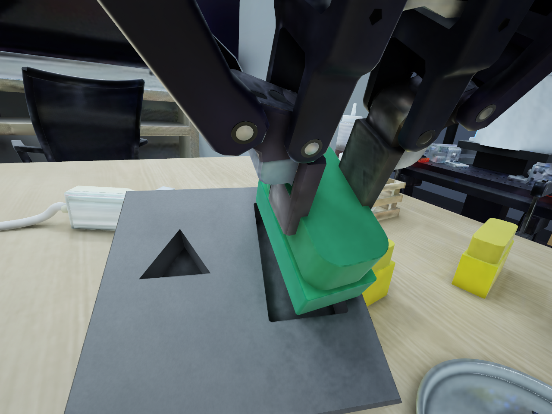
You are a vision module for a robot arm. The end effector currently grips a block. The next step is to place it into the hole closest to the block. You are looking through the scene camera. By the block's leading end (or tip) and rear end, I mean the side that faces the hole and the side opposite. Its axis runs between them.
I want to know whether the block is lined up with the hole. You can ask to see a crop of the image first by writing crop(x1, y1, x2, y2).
crop(220, 130, 470, 380)
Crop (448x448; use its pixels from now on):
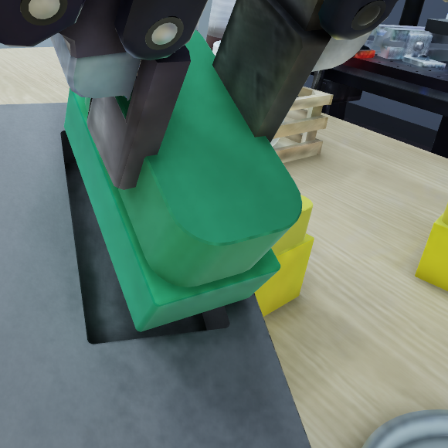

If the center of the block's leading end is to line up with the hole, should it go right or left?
left

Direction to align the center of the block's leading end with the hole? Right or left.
left

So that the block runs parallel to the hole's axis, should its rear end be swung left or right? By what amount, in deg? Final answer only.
4° left

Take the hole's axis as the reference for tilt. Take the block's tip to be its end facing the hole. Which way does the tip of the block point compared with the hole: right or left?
Left

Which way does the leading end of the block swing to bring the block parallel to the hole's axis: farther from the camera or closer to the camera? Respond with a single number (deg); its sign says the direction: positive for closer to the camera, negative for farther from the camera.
3

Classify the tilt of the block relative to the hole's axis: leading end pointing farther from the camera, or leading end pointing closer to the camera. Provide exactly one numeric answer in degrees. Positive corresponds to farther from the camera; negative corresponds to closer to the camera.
3

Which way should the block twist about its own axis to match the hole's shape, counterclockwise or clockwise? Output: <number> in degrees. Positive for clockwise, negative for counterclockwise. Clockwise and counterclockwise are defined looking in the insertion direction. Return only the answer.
10

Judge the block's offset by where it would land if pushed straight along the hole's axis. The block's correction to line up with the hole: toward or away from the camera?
Toward

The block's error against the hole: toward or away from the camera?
Away

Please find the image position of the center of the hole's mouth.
[134, 216]

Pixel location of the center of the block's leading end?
[149, 202]

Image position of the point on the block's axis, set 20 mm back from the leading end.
[167, 161]

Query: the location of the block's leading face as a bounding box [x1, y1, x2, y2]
[62, 108, 251, 333]

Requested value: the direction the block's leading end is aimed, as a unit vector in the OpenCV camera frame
[-0.15, 0.60, 0.79]

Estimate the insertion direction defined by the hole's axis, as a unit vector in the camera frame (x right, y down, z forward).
[-0.10, 0.66, 0.74]

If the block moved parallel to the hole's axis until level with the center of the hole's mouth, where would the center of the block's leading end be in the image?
[145, 213]
